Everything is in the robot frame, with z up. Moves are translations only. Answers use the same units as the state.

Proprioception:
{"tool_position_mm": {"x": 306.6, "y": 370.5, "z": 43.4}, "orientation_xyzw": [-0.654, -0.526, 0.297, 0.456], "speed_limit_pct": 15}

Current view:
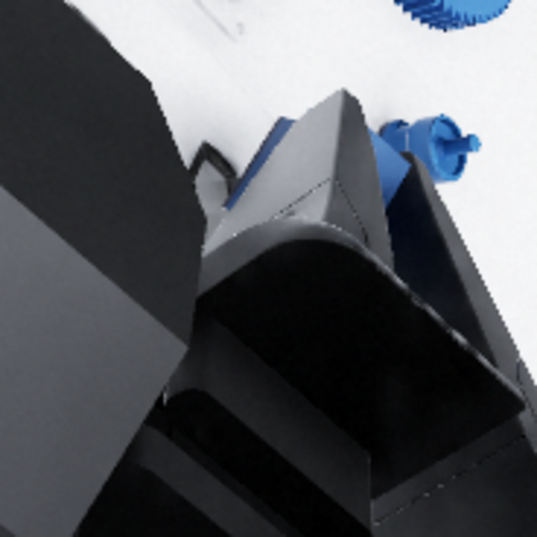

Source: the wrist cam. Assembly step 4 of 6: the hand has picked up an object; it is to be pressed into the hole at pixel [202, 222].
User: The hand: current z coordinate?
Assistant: 43.4 mm
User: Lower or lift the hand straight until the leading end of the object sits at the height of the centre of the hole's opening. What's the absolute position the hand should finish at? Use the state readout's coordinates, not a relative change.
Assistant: {"x": 306.6, "y": 370.5, "z": 35.5}
